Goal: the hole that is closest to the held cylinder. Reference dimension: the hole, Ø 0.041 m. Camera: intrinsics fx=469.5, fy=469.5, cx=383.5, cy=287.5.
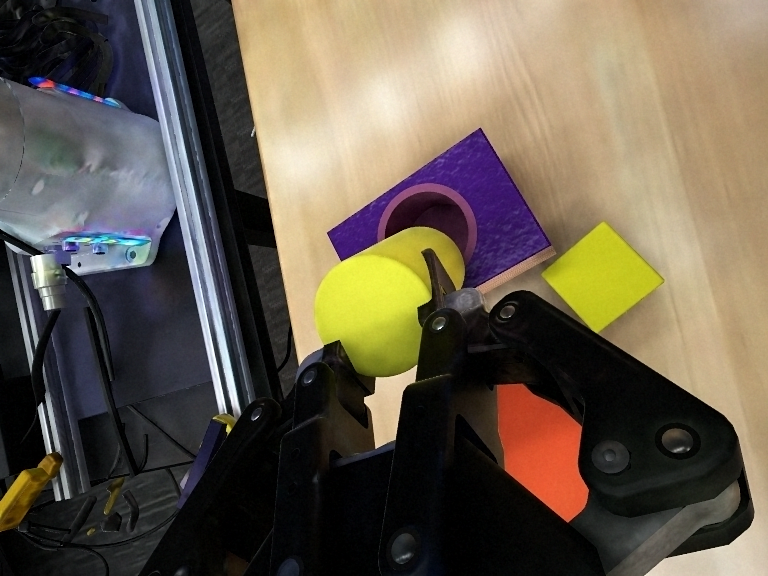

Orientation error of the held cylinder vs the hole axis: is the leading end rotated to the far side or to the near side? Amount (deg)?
Far side, 9 deg
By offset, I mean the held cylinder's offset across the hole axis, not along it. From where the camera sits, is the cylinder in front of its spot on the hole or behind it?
in front
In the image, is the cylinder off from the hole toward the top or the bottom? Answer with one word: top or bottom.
bottom
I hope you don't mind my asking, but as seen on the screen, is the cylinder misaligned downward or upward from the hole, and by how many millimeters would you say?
Downward, 15.9 mm
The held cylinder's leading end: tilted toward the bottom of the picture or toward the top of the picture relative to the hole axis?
Up
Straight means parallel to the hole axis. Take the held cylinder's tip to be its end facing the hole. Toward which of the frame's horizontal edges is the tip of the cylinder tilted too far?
Toward the top edge
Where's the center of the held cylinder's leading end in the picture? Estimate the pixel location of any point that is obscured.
(421, 269)
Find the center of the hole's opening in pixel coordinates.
(425, 235)
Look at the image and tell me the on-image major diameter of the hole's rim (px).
88 px
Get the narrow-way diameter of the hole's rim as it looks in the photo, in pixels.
82 px
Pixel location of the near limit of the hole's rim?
(467, 244)
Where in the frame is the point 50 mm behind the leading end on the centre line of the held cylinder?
(393, 297)
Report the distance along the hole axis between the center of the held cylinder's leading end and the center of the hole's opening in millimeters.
6.2 mm
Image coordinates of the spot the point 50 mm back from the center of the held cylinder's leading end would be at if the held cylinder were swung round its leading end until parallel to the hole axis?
(378, 264)
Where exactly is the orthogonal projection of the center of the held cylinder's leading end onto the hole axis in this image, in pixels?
(421, 233)
